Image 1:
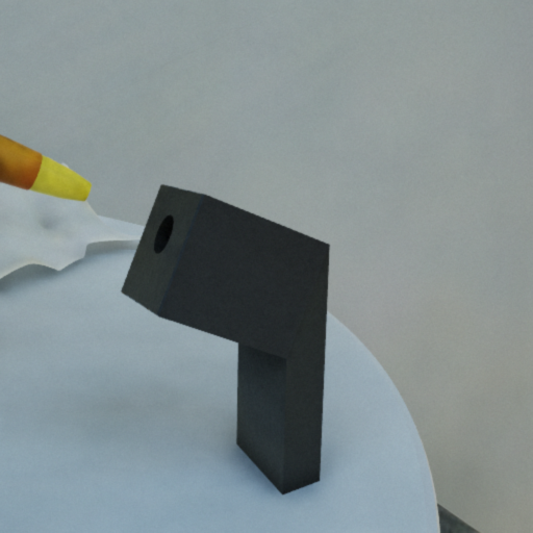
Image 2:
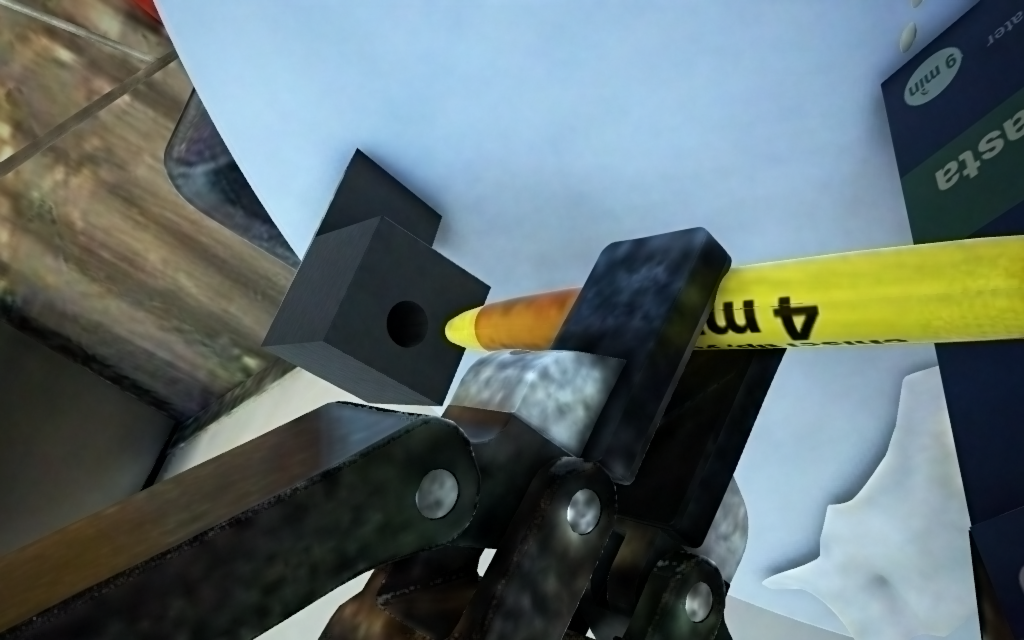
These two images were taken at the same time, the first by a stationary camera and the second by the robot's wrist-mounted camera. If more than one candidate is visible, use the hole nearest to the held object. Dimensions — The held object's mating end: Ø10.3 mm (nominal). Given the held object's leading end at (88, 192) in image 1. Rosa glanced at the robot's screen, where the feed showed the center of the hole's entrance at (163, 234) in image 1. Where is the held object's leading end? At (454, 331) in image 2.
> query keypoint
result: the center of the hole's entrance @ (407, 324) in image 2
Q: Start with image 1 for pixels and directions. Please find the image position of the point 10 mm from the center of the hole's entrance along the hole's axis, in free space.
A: (130, 221)
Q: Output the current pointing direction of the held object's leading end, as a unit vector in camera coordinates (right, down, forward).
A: [0.84, 0.32, 0.43]
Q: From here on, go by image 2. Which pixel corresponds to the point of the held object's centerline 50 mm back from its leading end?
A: (616, 317)
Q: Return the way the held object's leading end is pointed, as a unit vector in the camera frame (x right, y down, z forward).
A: [-0.59, 0.06, 0.80]
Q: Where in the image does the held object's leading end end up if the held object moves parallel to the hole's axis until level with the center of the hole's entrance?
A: (401, 335)
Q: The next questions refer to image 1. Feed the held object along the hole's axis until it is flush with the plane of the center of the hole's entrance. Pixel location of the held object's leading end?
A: (168, 223)
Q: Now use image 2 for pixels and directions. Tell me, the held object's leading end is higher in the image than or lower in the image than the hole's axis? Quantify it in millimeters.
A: Lower, 3 mm
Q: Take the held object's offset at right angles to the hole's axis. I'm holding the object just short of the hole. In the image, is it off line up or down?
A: down
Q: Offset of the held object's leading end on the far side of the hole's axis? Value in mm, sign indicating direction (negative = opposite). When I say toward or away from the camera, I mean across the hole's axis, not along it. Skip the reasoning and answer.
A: -2
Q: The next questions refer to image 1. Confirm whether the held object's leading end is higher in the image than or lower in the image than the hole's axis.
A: Higher
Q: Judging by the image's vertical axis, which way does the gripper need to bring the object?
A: Down
